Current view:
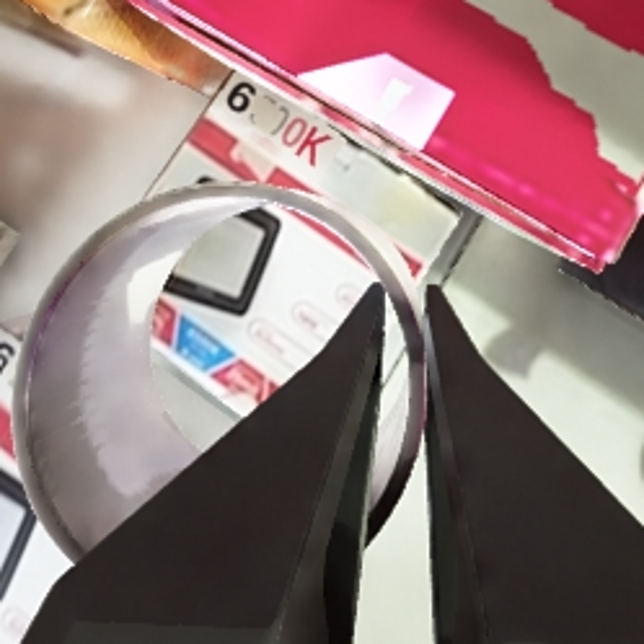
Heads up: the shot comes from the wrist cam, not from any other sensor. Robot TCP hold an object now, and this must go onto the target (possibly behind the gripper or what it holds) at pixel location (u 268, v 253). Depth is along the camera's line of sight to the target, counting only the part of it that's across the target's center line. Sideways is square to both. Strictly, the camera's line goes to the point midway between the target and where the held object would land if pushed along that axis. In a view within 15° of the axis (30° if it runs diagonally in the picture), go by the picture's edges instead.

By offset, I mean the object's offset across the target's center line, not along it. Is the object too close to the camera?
Yes.

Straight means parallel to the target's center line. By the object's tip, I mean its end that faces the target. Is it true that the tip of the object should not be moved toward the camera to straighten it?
No

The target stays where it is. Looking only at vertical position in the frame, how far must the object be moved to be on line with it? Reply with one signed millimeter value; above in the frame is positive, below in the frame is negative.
+24.5 mm

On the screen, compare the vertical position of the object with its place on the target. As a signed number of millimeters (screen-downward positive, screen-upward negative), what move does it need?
-24.5 mm

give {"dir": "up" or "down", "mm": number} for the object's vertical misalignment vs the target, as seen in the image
{"dir": "down", "mm": 24.5}
